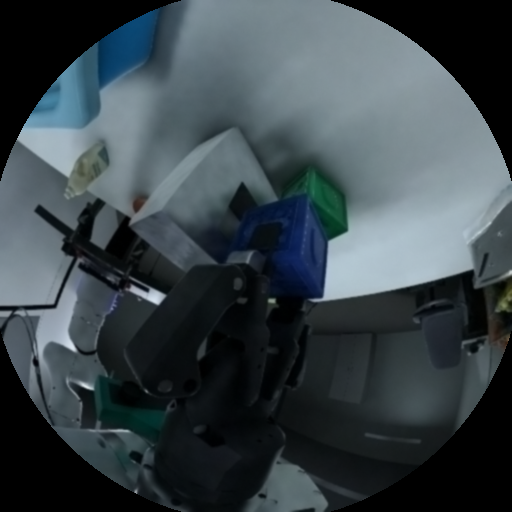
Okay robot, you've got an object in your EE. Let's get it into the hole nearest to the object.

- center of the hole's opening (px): (248, 224)
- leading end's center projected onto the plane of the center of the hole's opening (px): (246, 256)
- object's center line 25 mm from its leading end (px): (280, 252)
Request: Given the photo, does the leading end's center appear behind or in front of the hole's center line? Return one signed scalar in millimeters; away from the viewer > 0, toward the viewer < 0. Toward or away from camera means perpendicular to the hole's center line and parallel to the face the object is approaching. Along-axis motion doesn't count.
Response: -7
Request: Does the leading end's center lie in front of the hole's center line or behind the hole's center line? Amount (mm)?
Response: in front, 7 mm
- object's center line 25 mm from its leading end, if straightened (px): (282, 254)
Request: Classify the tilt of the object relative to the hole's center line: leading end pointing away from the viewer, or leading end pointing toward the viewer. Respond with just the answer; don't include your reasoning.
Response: away
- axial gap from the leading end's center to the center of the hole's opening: 7 mm
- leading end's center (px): (253, 255)
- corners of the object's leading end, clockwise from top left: (244, 210), (275, 248), (262, 299), (220, 266)
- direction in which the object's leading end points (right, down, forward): [-0.81, 0.09, 0.58]
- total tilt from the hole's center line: 6°
